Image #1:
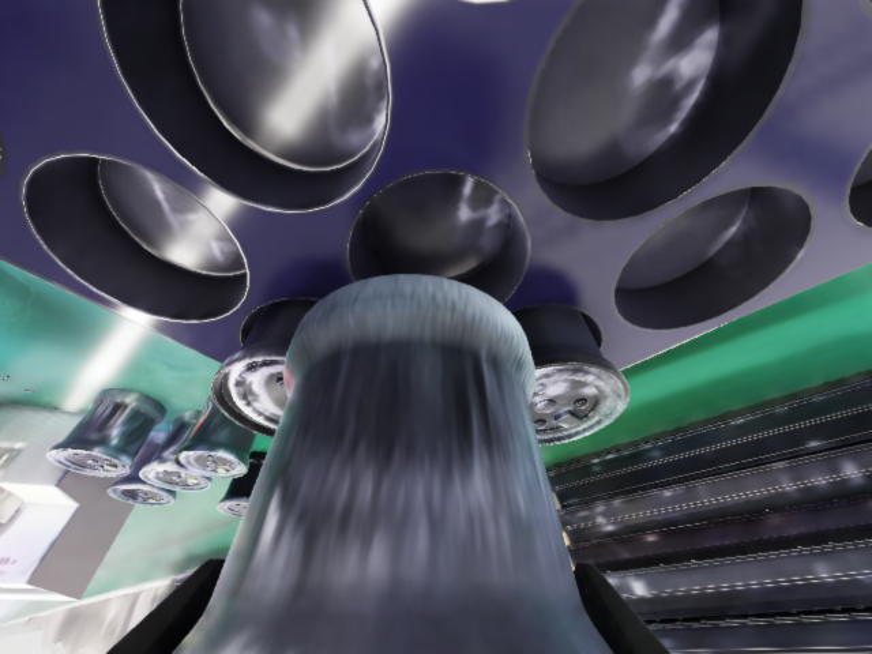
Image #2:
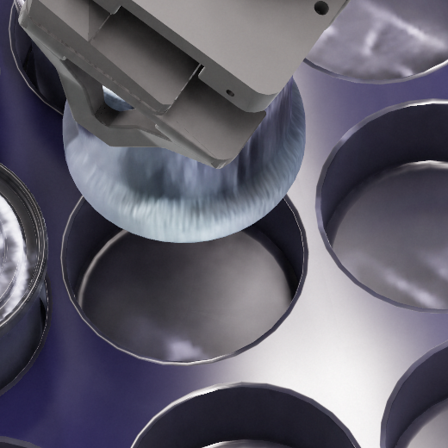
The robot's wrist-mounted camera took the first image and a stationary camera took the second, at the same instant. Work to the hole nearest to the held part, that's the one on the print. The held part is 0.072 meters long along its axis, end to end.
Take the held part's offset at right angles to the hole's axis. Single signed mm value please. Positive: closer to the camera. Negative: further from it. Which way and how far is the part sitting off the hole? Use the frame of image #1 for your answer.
-4
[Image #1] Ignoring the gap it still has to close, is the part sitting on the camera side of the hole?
No
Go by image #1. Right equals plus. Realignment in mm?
8 mm
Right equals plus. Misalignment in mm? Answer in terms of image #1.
-8 mm
